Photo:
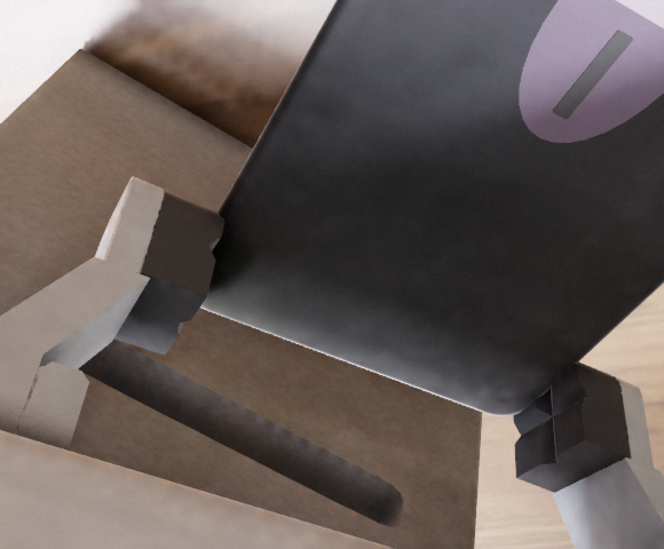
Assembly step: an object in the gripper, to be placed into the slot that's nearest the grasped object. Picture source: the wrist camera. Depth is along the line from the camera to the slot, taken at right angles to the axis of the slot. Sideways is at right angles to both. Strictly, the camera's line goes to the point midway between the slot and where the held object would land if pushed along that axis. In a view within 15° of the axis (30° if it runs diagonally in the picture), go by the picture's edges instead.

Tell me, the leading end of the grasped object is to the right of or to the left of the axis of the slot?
right
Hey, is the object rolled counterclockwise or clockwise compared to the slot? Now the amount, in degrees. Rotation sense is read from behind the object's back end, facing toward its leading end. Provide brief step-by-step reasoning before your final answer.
Across its leading end, its midline runs from (186,298) to (501,414)
Matched to the slot, that would run from (194,275) to (504,439)
So it's rolled about 11° counterclockwise
So: 11 degrees counterclockwise
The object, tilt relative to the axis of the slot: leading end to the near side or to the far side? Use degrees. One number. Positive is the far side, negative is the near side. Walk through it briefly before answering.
If it were straight, the object would be seen about 49° from end-on
It's seen about 50° from end-on
Its back end leans 50 - 49 = 1° to the far side, so its leading end points to the near side
So: -1
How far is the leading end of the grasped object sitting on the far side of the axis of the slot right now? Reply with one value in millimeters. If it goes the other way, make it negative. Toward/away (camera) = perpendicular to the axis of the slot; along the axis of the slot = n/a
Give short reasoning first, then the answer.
Leading end at (354,360), slot at (236,427)
Gap along the axis ≈ 23.5 mm
Pushed straight in, it lands at (293,430)
Its miss has a component of 33.6 px to the far side
Scale that way ≈ 4.06 px/mm
Offset = 33.6 / 4.06 = 8.3 mm
So: 8.3
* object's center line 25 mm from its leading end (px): (432,264)
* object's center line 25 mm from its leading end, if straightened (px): (434,268)
